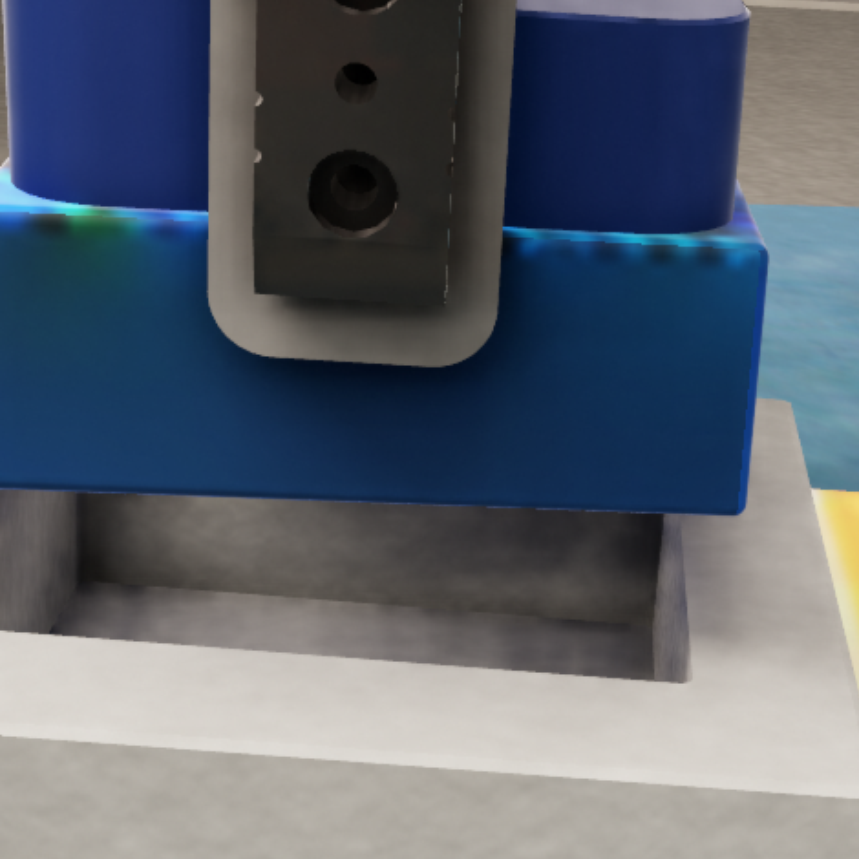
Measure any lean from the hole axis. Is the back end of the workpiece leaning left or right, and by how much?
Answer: Left, 2°
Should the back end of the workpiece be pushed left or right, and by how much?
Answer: Right, 2°
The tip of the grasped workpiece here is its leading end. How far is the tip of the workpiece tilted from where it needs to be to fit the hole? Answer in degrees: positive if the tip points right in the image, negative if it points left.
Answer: +2°
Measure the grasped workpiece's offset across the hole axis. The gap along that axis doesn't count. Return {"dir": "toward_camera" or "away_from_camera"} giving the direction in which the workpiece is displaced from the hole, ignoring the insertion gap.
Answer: {"dir": "away_from_camera"}
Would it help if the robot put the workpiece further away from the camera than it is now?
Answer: No
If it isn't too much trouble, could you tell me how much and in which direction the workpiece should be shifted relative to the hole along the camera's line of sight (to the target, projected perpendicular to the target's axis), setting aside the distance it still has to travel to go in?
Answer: 2 mm toward the camera
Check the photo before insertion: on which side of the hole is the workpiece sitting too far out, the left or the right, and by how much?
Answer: The right, 3 mm
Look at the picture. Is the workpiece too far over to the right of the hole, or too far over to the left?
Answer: right
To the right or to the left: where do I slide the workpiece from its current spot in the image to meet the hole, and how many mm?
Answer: To the left, 3 mm
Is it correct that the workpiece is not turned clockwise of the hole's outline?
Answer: Yes
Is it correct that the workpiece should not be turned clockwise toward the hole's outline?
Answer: No
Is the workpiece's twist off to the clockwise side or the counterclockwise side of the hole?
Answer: counterclockwise
